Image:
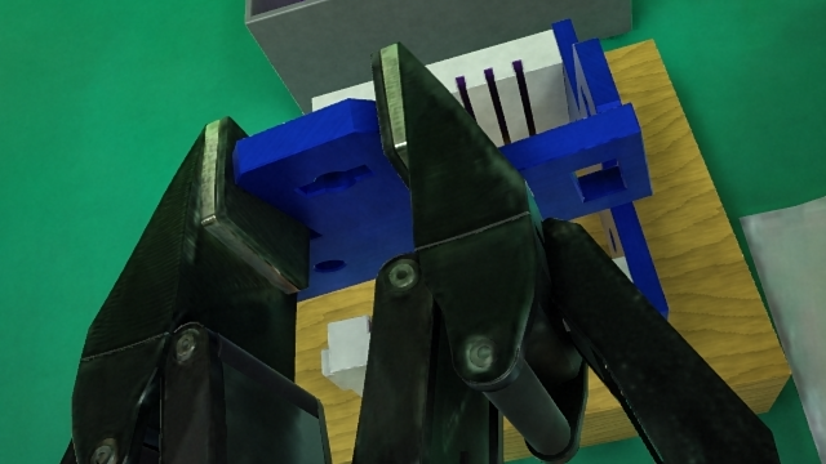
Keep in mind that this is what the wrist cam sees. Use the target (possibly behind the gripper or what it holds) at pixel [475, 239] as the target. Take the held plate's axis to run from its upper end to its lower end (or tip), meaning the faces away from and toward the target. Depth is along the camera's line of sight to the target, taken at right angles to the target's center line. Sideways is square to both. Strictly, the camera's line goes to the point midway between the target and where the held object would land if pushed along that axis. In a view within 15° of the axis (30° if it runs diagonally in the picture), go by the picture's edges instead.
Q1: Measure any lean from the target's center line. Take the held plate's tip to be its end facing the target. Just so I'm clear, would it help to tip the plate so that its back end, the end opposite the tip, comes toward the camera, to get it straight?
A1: No
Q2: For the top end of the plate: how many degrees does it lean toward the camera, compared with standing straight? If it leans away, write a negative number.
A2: +8°
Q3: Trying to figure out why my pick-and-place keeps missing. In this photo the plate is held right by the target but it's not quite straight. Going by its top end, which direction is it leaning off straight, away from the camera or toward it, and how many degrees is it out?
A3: Toward the camera, 8°
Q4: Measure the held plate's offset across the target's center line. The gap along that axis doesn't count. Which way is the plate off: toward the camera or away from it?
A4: Toward the camera, 29.9 mm.
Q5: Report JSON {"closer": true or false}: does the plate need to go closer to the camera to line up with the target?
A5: {"closer": false}
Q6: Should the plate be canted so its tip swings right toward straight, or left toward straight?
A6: Left
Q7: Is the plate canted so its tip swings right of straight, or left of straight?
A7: Right
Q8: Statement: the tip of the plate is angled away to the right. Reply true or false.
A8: true
